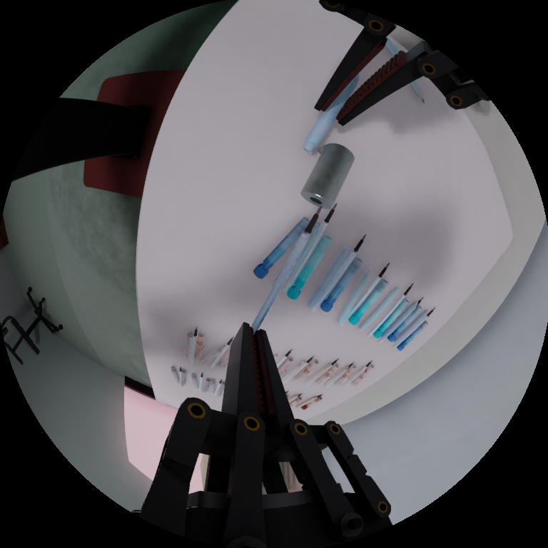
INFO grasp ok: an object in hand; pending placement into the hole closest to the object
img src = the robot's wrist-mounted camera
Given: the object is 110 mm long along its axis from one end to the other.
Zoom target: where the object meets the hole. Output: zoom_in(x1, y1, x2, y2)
zoom_in(260, 170, 360, 270)
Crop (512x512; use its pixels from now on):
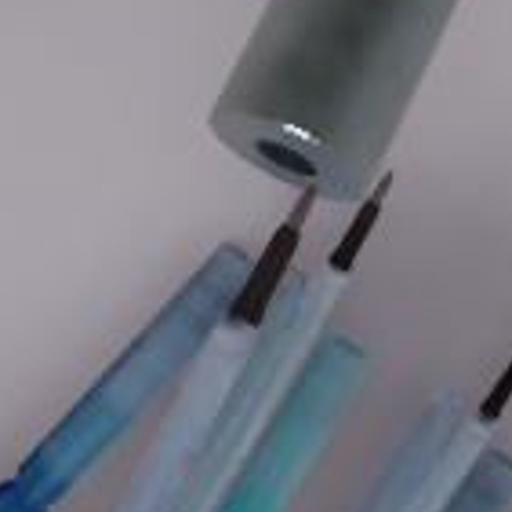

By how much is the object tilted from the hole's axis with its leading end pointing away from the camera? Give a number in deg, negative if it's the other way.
+1

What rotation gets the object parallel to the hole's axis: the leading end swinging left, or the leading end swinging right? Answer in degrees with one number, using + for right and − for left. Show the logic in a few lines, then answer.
Leading end at (315, 184)
30 mm back along its center line: (208, 384)
If it were straight, that would be at (212, 387)
The difference has a component of 5.8 px left
At about 7.85 px/mm, that's 5.8 / 7.85 = 0.7 mm
Its tail end leans asin(0.7 / 30) = 1° that way, so its leading end points right
Answer: -1

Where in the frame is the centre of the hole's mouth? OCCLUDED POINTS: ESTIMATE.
(286, 158)

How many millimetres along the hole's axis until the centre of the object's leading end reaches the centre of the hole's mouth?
1.7 mm

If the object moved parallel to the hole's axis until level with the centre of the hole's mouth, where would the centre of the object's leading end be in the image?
(320, 173)
